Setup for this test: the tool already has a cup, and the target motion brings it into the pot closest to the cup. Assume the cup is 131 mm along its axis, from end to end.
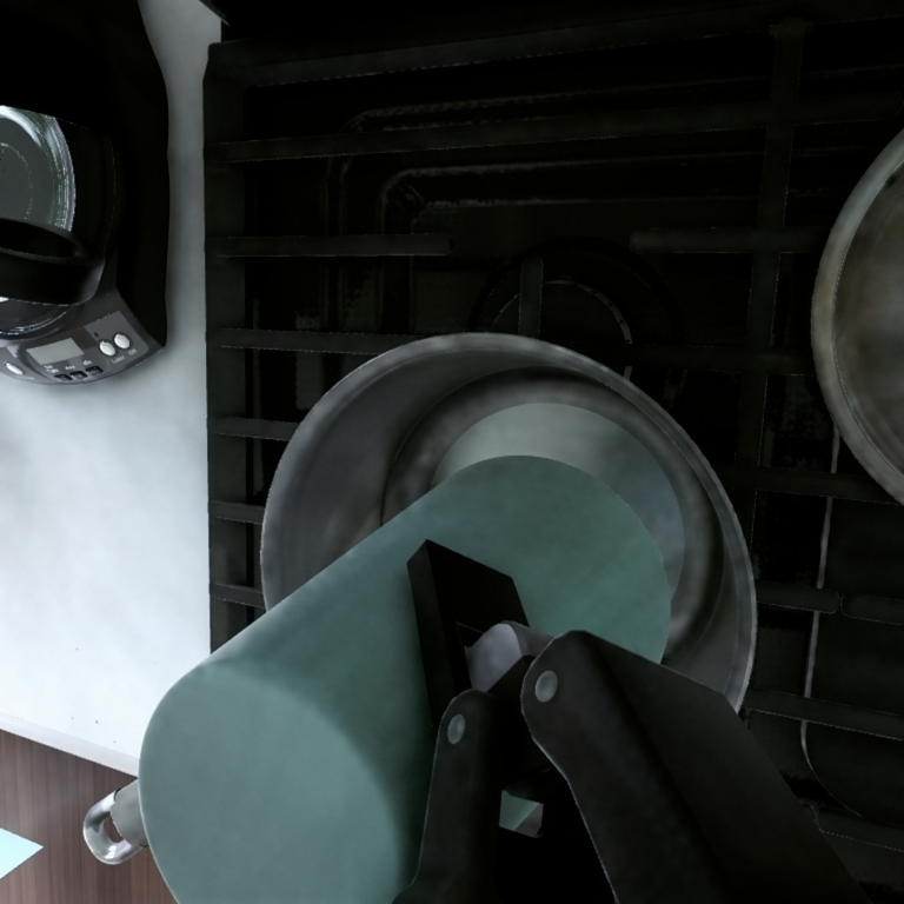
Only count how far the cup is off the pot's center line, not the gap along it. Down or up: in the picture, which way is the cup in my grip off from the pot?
up

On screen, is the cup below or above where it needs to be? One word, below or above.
above

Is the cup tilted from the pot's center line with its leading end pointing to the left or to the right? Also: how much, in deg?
Right, 1.8°

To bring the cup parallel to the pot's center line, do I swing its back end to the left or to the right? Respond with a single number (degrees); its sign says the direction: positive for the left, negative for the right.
-1.8

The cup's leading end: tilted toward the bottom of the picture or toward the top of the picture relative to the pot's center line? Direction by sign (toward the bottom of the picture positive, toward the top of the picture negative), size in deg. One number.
0.9

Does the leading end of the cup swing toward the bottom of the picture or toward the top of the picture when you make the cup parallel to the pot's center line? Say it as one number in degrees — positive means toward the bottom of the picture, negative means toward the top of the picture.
-0.9

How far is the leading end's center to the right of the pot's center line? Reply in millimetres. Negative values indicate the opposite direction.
29.5

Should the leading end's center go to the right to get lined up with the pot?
No
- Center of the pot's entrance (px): [475, 593]
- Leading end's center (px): [526, 594]
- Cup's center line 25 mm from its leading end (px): [498, 619]
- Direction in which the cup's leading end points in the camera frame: [0.41, -0.12, 0.90]
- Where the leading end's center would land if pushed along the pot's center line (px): [553, 566]
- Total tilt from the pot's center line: 2.0°
